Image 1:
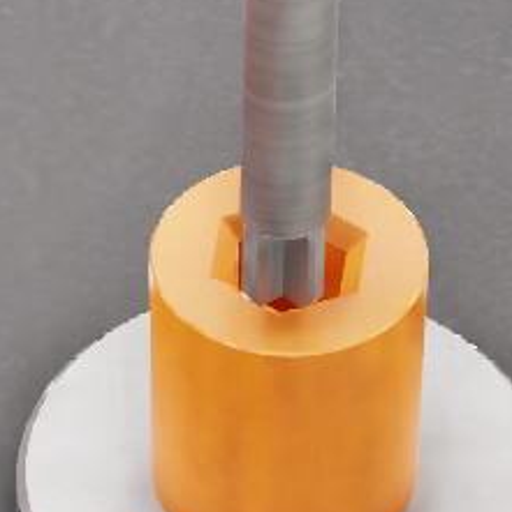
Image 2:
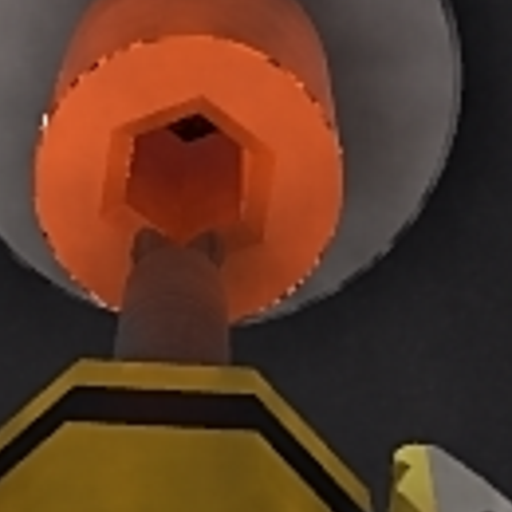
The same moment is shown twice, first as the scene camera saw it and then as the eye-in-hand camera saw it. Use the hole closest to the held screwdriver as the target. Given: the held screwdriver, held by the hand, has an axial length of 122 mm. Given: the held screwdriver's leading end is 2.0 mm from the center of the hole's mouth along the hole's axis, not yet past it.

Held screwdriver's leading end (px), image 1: [282, 289]
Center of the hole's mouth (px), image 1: [289, 254]
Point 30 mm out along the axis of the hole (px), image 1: [294, 34]
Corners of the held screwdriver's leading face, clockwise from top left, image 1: [245, 264], [321, 267], [319, 314], [243, 311]
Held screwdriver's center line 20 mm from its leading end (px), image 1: [287, 128]
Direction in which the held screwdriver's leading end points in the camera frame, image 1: [-0.03, 0.79, 0.61]
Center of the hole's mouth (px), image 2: [187, 185]
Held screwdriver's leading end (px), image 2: [178, 266]
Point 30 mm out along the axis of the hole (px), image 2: [177, 316]
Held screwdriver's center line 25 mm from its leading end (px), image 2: [172, 350]
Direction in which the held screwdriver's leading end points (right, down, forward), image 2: [0.01, -0.17, 0.99]
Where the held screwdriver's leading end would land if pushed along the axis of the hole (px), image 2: [178, 257]
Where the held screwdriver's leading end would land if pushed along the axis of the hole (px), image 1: [282, 303]

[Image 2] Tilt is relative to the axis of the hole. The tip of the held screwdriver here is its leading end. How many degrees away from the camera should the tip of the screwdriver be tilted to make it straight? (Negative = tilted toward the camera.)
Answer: -6°

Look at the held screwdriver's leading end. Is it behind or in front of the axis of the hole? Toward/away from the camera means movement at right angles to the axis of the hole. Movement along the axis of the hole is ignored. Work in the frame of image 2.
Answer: Behind

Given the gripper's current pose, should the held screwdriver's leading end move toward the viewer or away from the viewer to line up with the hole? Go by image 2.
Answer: Toward

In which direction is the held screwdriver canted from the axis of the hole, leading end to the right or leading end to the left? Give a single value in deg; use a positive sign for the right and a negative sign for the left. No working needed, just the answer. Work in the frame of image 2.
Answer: 0

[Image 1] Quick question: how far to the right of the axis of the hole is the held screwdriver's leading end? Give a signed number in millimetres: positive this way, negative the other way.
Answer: -0.6
